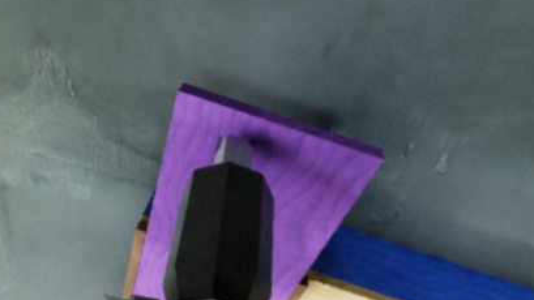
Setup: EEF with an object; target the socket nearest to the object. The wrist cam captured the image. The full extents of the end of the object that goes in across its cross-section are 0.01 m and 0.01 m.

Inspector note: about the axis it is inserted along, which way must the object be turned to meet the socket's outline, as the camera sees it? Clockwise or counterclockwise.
counterclockwise
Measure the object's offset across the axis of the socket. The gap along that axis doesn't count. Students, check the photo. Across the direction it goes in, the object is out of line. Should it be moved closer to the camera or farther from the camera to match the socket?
Farther
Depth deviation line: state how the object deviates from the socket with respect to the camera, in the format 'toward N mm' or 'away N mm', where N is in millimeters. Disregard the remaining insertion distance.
toward 7.4 mm
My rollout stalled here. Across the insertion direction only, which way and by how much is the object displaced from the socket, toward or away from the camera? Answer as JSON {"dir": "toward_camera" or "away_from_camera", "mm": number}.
{"dir": "toward_camera", "mm": 7.4}
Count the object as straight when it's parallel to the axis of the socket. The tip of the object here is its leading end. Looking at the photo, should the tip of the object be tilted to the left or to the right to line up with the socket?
To the right.
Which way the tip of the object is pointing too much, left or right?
It points too much to the left.
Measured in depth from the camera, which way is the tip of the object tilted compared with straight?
Toward the camera
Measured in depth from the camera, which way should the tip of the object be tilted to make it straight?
Away from the camera
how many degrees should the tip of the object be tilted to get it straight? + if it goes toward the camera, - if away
-6°
